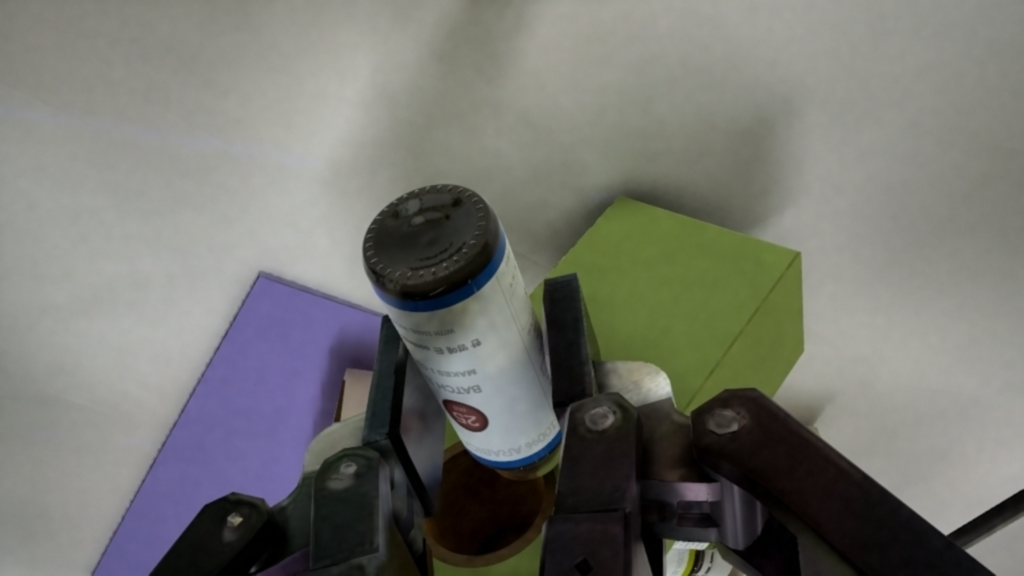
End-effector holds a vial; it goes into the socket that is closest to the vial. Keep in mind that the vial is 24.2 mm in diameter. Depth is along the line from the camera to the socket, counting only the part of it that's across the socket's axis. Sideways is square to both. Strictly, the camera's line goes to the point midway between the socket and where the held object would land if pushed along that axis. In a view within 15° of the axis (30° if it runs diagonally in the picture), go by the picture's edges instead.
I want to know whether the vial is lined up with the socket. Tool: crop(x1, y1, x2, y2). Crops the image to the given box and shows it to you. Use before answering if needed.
crop(260, 66, 770, 576)
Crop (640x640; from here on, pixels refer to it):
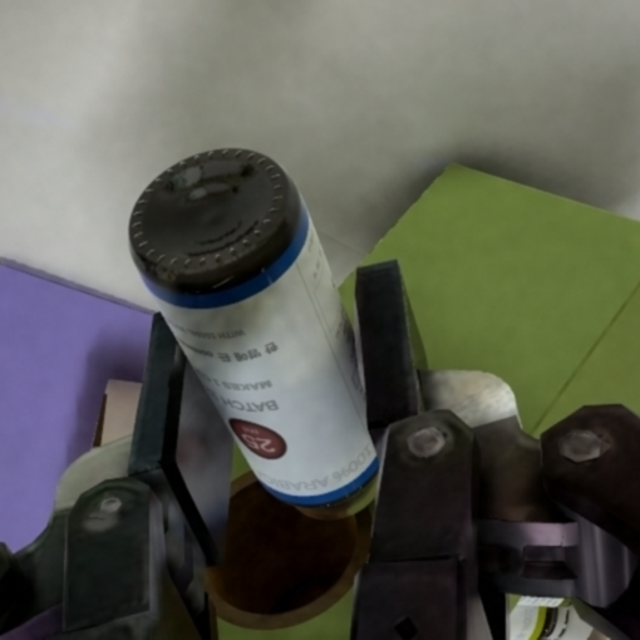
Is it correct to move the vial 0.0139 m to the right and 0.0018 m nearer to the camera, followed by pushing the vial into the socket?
No. That move goes the wrong way. Swing the vial's back end 2 degrees to the right and 4 degrees further from the camera, pivoting on its leading end. Shift the vial 0.0139 m to the left and 0.0018 m nearer to the camera. Then push it straight in.
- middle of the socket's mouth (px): x=278, y=540
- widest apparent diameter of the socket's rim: 161 px
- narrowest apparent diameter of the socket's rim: 132 px
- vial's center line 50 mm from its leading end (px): x=251, y=300
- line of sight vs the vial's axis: 33 degrees
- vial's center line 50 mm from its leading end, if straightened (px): x=255, y=280
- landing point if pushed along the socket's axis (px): x=345, y=499
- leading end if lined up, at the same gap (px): x=266, y=514
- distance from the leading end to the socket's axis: 0.0140 m
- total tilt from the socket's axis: 4 degrees
